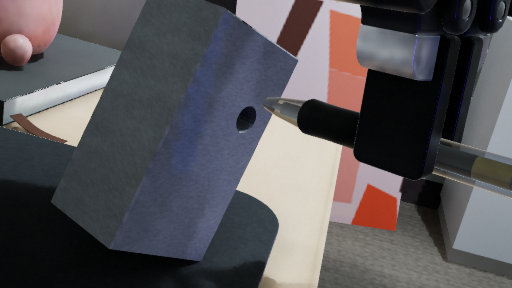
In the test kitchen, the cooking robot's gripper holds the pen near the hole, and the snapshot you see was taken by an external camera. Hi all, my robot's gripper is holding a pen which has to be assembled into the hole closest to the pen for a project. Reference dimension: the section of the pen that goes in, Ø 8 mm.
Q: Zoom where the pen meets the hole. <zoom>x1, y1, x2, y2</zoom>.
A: <zoom>210, 30, 350, 170</zoom>
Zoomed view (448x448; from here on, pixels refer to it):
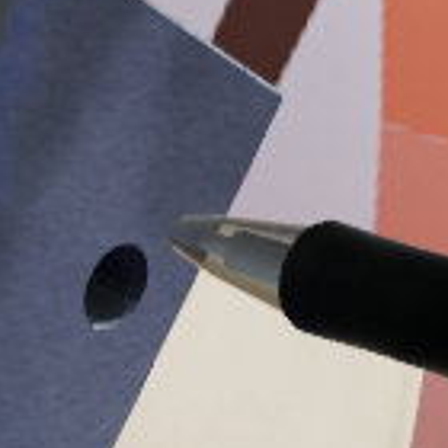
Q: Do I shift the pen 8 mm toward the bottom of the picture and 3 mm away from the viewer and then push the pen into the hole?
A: No. Tilt the pen's rear end 5.9 deg toward the bottom of the picture, pivoting on its leading end. Then make that move, and slide it straight in.
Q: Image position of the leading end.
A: (181, 234)
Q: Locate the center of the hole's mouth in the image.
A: (116, 286)
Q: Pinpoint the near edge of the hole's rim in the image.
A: (90, 275)
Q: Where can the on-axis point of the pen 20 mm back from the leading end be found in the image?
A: (336, 281)
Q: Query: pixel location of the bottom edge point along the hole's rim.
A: (96, 328)
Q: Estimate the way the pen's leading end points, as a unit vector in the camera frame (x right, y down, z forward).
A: [-0.74, -0.27, 0.62]
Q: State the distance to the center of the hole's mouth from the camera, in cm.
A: 21.7 cm
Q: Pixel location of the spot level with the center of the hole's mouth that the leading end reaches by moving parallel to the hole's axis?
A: (132, 211)
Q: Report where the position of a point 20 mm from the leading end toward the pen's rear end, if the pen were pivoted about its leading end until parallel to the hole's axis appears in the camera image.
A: (331, 302)
